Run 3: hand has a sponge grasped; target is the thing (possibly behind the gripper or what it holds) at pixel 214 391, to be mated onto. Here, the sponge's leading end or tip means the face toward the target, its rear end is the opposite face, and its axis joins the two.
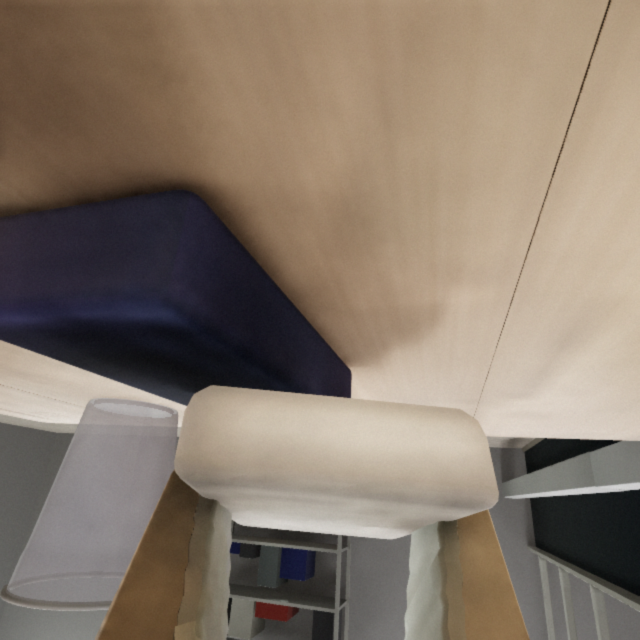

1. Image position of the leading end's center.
[325, 446]
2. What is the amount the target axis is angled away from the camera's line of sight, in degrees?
78 deg
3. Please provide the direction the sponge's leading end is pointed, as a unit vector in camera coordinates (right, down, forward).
[0.08, -0.85, 0.52]
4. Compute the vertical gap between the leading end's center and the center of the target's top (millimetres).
16 mm
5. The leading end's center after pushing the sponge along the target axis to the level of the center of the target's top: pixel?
[328, 394]
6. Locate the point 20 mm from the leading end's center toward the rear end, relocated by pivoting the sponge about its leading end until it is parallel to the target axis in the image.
[321, 519]
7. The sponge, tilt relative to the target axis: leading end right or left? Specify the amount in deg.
right, 2 deg
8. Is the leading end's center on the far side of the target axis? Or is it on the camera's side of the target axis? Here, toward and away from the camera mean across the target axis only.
camera's side
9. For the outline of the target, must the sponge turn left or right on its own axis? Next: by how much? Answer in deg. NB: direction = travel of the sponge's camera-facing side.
left, 20 deg
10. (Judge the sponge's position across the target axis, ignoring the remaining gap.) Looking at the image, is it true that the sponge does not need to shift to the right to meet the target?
Yes
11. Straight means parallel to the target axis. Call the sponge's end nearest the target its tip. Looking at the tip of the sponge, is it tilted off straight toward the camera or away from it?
Away
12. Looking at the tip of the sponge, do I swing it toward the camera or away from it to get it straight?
Toward
